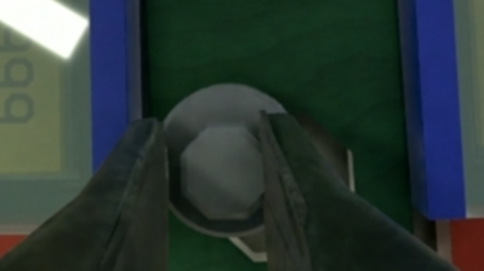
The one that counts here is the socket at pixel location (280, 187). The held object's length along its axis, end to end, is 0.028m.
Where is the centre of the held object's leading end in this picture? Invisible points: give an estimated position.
(229, 153)
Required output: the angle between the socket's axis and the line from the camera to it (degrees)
8 degrees
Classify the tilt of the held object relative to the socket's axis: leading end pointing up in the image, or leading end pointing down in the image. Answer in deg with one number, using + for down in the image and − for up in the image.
0
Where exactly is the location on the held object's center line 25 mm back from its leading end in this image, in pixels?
(226, 171)
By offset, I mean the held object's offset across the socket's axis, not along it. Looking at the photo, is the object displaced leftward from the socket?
Yes
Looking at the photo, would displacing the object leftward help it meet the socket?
No
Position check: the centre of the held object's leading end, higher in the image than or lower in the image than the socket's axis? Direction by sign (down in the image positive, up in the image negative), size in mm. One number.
-8.0
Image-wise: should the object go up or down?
Down
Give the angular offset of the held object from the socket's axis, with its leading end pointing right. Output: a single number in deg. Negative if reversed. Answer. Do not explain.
0
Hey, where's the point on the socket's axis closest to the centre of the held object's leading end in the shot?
(282, 198)
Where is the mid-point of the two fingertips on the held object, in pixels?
(222, 103)
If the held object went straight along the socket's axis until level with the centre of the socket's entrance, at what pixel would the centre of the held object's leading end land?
(231, 146)
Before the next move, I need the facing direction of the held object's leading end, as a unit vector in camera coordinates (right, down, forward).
[0.07, 0.05, 1.00]
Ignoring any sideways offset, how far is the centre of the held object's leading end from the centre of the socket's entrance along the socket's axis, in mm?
Hard to tell when looking along the axis: about 11 to 30 mm. A side view would help.
